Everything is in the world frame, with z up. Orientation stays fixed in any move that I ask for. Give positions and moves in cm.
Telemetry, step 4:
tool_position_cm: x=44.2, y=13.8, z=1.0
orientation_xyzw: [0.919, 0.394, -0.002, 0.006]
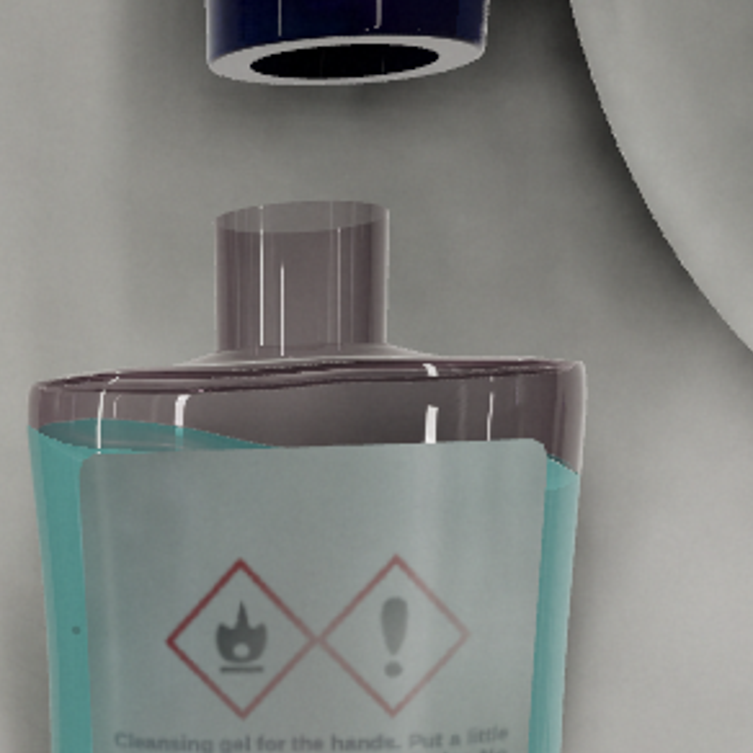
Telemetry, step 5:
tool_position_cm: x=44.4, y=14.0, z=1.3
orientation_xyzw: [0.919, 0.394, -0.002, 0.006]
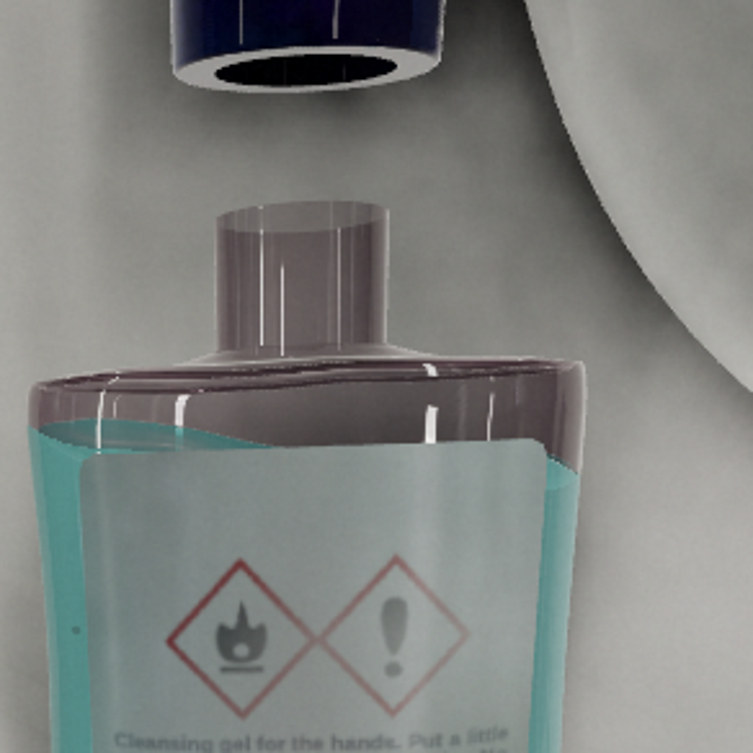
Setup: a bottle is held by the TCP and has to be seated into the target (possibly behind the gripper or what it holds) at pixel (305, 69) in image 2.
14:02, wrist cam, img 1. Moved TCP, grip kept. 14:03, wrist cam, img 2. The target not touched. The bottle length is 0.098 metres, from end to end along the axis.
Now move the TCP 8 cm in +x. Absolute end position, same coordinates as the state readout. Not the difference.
x=52.4, y=14.0, z=1.3
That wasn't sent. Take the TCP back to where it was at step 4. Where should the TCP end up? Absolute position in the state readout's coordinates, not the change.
x=44.2, y=13.8, z=1.0
